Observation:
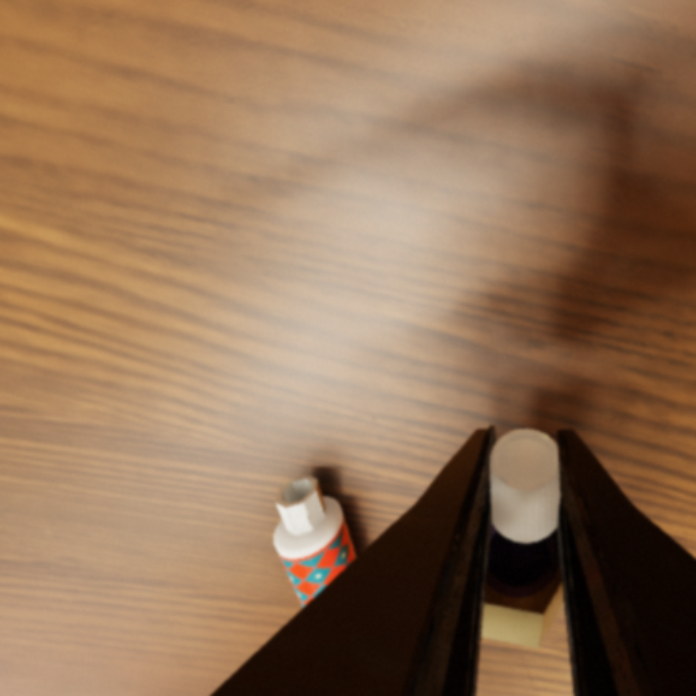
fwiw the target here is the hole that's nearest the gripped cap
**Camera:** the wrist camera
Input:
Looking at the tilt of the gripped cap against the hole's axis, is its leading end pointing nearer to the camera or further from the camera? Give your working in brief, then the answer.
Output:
Leading end at (525, 504)
10 mm back along its center line: (525, 478)
If it were straight, that would be at (526, 481)
The difference has a component of 3.6 px further from the camera
At about 4.35 px/mm, that's 3.6 / 4.35 = 0.8 mm
Its tail end leans asin(0.8 / 10) = 5° that way, so its leading end points nearer to the camera
So: Nearer

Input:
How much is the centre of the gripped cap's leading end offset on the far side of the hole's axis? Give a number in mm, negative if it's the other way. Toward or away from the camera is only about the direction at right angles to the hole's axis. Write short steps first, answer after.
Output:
Leading end at (525, 504), hole at (517, 542)
Gap along the axis ≈ 16.3 mm
Pushed straight in, it lands at (524, 534)
Its miss has a component of 8.5 px further from the camera
Scale that way ≈ 4.22 px/mm
Offset = 8.5 / 4.22 = 2.0 mm
So: 2.0

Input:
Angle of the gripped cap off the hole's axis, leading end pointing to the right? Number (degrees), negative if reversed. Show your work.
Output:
Leading end at (525, 504)
10 mm back along its center line: (525, 478)
If it were straight, that would be at (526, 481)
The difference has a component of 0.6 px to the left
At about 4.47 px/mm, that's 0.6 / 4.47 = 0.1 mm
Its tail end leans asin(0.1 / 10) = 1° that way, so its leading end points to the right
So: 1
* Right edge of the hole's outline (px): (553, 544)
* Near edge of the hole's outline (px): (516, 586)
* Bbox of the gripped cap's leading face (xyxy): [487, 470, 562, 544]
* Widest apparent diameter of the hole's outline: 80 px
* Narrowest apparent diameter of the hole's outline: 71 px
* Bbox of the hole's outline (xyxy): [482, 506, 553, 585]
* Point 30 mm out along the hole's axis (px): (519, 481)
